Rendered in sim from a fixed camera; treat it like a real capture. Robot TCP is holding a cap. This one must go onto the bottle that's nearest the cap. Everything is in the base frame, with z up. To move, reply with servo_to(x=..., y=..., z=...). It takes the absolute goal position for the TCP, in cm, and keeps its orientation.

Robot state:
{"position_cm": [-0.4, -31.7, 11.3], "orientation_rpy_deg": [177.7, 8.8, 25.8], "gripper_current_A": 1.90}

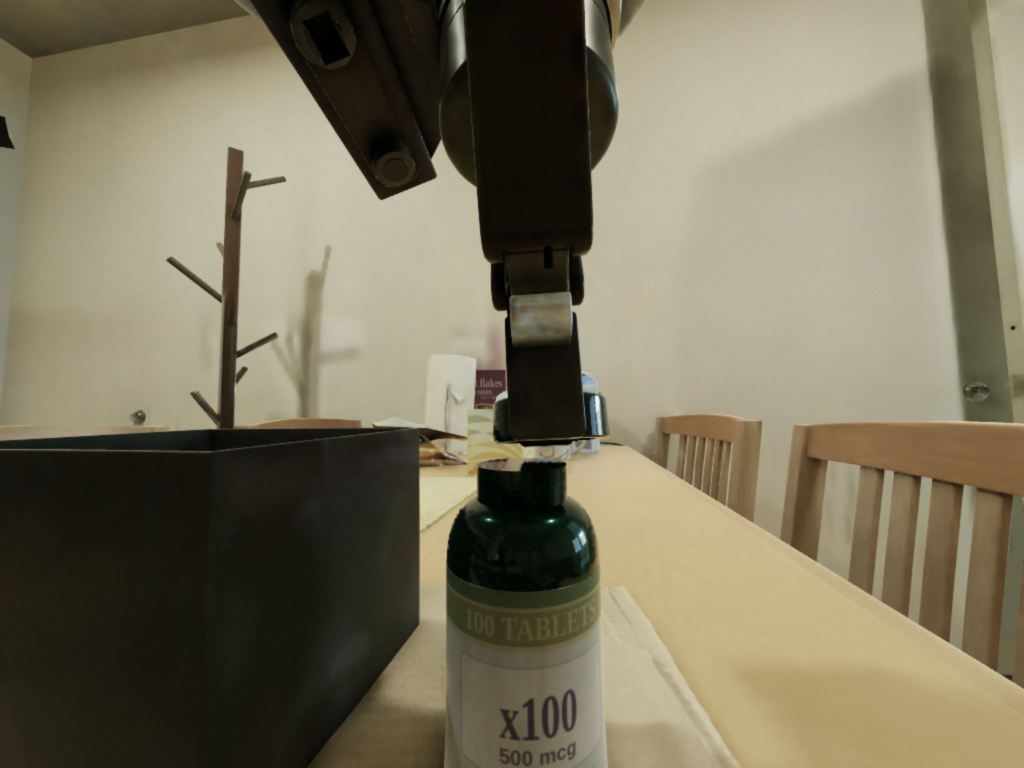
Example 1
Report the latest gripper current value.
1.90 A
